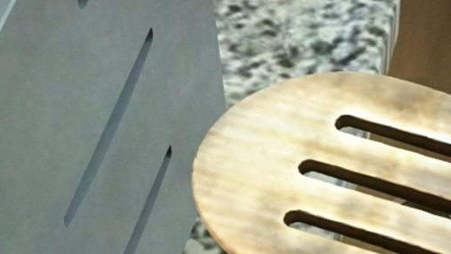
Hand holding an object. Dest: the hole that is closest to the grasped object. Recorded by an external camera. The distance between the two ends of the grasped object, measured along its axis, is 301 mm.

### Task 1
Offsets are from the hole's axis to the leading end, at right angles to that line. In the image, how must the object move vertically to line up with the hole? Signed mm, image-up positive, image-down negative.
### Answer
-0.9 mm
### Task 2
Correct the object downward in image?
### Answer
Yes
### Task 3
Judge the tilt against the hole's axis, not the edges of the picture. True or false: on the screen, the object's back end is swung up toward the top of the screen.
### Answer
False
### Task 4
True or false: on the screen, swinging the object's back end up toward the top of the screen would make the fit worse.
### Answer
False
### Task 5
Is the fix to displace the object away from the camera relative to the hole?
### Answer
Yes
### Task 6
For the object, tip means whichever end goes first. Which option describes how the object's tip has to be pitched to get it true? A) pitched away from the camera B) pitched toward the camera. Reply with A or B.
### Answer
B
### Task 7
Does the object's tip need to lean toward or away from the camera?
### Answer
It needs to lean toward the camera.
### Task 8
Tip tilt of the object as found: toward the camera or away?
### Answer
As found, the tip is tilted 7° away from the camera.
